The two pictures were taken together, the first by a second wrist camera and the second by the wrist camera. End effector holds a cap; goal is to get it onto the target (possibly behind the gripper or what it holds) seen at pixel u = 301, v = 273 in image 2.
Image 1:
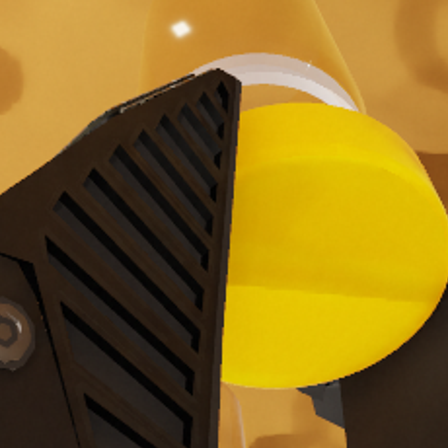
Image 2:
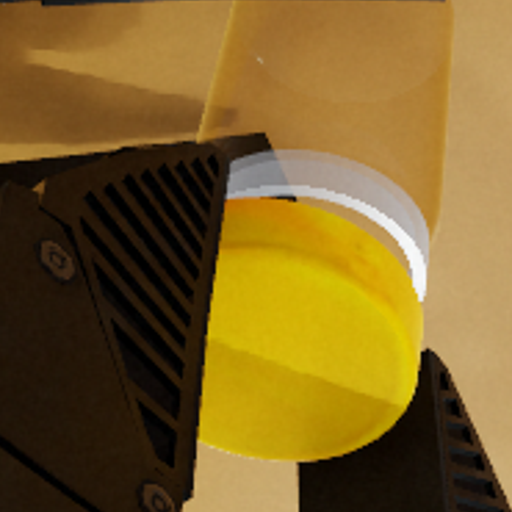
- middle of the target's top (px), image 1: (258, 182)
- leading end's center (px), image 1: (284, 223)
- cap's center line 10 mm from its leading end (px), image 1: (296, 272)
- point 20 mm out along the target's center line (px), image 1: (272, 260)
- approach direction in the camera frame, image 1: [-0.07, -0.34, 0.94]
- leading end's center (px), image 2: (274, 308)
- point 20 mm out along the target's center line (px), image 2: (283, 378)
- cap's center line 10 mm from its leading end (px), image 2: (262, 357)
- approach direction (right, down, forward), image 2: [0.13, -0.80, 0.59]
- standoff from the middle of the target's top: 9.1 mm
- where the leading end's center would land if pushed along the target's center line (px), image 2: (282, 262)
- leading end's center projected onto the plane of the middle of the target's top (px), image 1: (277, 191)
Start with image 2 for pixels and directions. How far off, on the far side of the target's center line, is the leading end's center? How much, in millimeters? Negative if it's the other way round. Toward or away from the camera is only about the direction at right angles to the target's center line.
-1.7
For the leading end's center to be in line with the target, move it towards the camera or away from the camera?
away
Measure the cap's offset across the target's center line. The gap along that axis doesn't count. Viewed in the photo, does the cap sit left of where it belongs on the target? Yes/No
Yes
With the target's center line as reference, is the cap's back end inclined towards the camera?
yes
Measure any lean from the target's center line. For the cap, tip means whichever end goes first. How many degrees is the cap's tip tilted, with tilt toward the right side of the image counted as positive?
2°
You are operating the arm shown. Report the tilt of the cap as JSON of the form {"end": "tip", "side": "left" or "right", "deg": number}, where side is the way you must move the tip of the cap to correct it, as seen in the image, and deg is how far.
{"end": "tip", "side": "left", "deg": 2}
